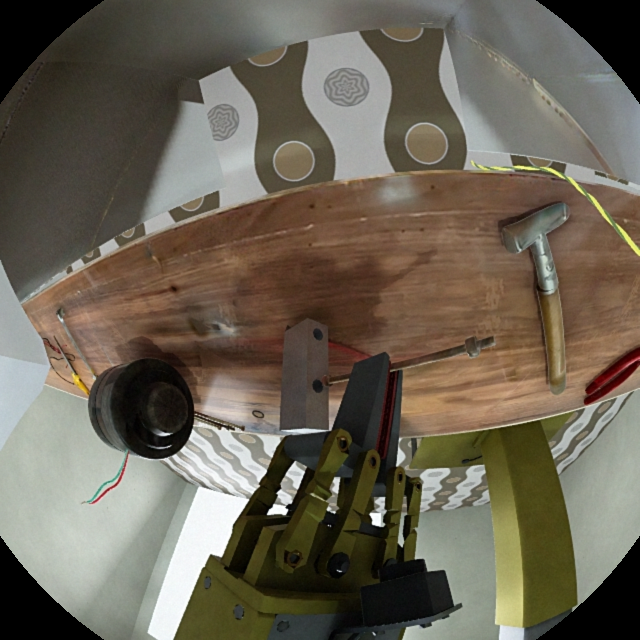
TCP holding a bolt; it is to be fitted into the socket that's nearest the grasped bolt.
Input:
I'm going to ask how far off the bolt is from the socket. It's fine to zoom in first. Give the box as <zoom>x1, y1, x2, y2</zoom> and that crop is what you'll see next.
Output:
<zoom>280, 310, 380, 410</zoom>
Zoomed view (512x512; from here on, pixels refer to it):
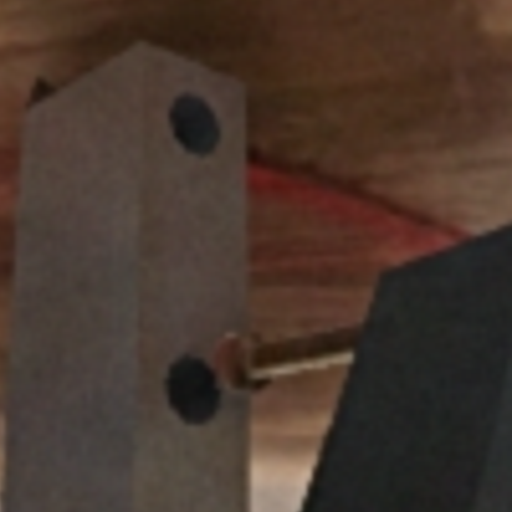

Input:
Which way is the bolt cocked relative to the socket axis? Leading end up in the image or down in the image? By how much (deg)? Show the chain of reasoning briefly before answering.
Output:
Leading end at [231, 365]
10 mm back along its center line: [280, 355]
If it were straight, that would be at [280, 350]
The difference has a component of 5.4 px down in the image
At about 7.39 px/mm, that's 5.4 / 7.39 = 0.7 mm
Its rear end leans asin(0.7 / 10) = 4° that way, so its leading end points up in the image
Answer: 4° up
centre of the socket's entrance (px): [193, 390]
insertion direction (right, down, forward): [-0.65, 0.36, 0.66]
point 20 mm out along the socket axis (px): [290, 362]
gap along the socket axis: 8.8 mm
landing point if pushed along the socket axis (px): [190, 377]
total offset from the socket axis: 1.9 mm
